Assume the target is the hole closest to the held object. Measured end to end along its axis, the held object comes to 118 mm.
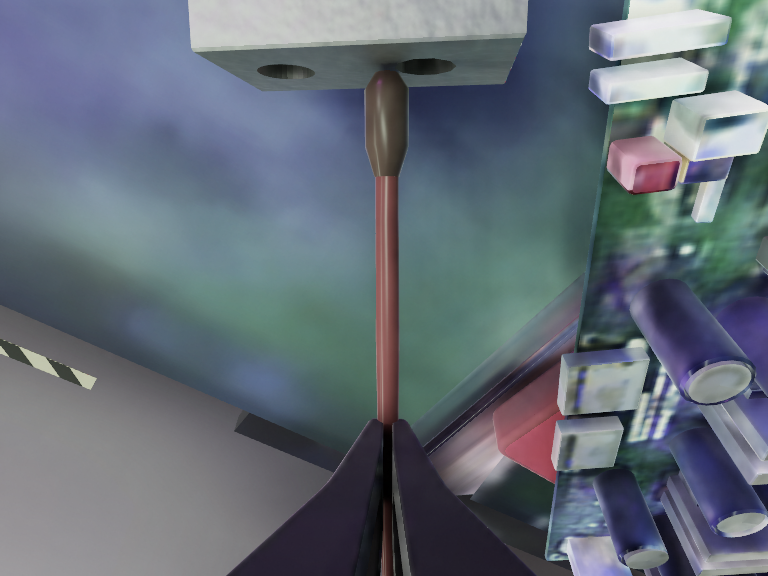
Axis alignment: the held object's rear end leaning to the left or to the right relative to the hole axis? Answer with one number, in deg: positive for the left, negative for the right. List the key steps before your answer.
Leading end at x=386, y=73
50 mm back along its center line: x=387, y=319
If it were straight, that would be at x=385, y=318
The difference has a component of 1.8 px to the right
At about 4.62 px/mm, that's 1.8 / 4.62 = 0.4 mm
Its rear end leans asin(0.4 / 50) = 0° that way
Answer: 0
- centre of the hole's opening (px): x=425, y=67
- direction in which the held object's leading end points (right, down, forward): [-0.01, -0.98, -0.17]
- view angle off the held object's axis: 76 deg
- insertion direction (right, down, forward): [0.00, -0.98, -0.18]
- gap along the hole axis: 1.3 mm
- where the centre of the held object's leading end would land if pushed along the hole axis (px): x=386, y=66
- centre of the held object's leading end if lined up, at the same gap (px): x=425, y=74
